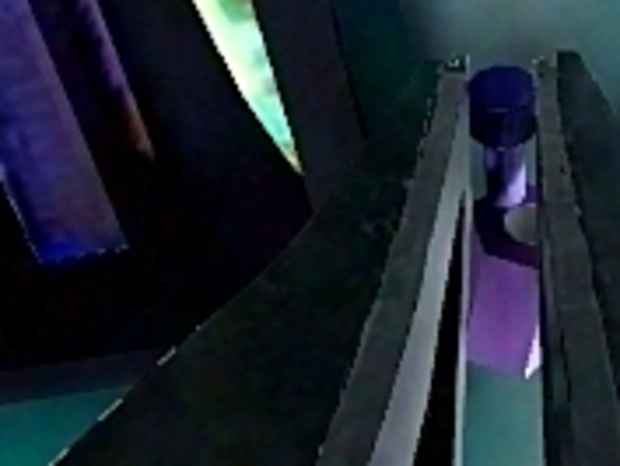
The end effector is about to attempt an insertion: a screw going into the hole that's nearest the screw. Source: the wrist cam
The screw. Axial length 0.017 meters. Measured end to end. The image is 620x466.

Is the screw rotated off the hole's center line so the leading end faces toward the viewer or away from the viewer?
Away
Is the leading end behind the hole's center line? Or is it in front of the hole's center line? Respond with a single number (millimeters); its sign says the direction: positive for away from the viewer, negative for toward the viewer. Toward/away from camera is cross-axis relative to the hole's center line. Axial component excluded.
1.1
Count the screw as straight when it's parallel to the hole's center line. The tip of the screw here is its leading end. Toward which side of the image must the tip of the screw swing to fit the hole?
Left
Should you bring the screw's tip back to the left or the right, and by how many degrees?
The left, 10°
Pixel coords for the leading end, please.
(505, 195)
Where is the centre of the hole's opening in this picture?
(529, 222)
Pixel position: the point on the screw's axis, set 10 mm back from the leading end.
(503, 132)
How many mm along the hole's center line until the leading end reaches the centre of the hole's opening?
2.2 mm
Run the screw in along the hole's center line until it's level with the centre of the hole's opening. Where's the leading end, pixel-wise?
(502, 209)
